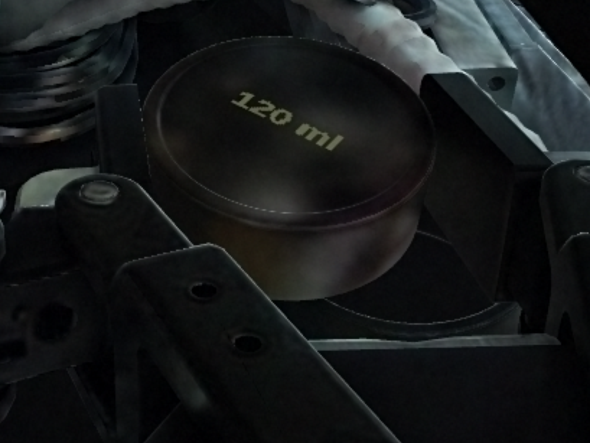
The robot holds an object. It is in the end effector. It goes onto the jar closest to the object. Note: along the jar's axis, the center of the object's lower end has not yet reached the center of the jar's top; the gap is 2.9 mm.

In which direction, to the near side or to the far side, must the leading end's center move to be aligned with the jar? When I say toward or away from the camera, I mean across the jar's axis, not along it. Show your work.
Leading end at (276, 191), jar at (396, 227)
Gap along the axis ≈ 2.9 mm
Pushed straight on, it lands at (275, 204)
Its miss has a component of 9.0 px to the far side
Scale that way ≈ 3.72 px/mm
Offset = 9.0 / 3.72 = 2.4 mm
So: near side
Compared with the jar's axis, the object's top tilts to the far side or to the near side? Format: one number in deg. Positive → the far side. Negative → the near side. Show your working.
Leading end at (276, 191)
10 mm back along its center line: (282, 148)
If it were straight, that would be at (278, 145)
The difference has a component of 2.6 px to the near side
At about 3.5 px/mm, that's 2.6 / 3.5 = 0.7 mm
Its top leans asin(0.7 / 10) = 4° that way, so its leading end points to the far side
So: -4
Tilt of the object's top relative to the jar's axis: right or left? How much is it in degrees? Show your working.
Leading end at (276, 191)
10 mm back along its center line: (282, 148)
If it were straight, that would be at (278, 145)
The difference has a component of 4.4 px right
At about 6.05 px/mm, that's 4.4 / 6.05 = 0.7 mm
Its top leans asin(0.7 / 10) = 4° that way, so its leading end points left
So: right, 4°
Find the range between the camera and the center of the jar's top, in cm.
17.5 cm
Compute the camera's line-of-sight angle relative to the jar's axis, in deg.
50°
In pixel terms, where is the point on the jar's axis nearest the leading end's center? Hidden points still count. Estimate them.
(397, 214)
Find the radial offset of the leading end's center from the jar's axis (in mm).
20.4 mm
